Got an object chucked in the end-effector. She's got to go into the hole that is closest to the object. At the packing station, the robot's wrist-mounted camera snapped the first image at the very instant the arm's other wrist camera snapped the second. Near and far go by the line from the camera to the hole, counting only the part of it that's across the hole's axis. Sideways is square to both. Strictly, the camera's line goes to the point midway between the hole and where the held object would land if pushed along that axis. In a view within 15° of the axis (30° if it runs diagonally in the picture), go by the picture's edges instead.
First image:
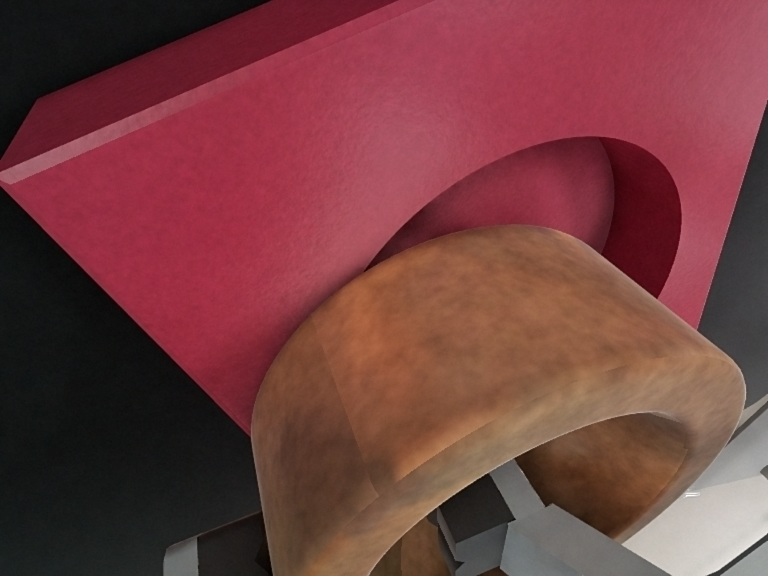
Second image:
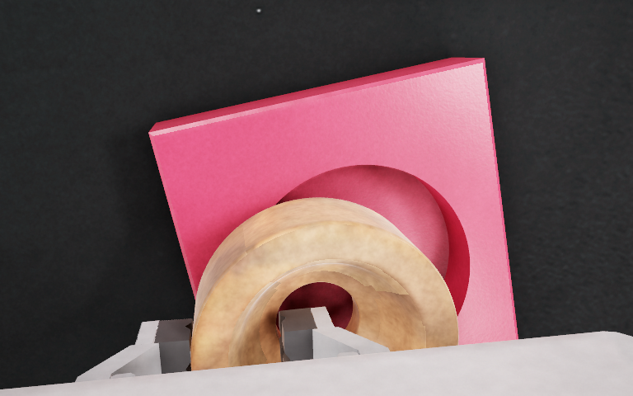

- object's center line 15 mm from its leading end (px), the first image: (481, 449)
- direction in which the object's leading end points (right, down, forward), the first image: [-0.34, -0.59, 0.73]
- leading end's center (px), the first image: (445, 388)
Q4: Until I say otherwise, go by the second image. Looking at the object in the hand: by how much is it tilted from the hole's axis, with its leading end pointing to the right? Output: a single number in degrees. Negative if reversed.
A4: +1
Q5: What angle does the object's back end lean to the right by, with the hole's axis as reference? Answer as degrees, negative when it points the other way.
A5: -1
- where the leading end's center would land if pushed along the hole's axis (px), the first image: (443, 385)
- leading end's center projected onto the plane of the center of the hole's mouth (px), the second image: (313, 308)
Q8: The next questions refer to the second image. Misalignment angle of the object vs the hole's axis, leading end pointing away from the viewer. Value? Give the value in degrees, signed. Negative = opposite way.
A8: +1
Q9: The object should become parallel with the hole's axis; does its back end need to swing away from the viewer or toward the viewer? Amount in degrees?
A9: away, 1°
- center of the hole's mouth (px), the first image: (515, 330)
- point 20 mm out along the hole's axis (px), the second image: (376, 303)
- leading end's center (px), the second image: (313, 309)
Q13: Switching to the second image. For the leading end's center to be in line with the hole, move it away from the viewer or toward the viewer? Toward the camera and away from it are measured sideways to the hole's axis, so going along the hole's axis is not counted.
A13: toward
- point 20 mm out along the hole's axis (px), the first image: (581, 406)
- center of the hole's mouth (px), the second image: (360, 279)
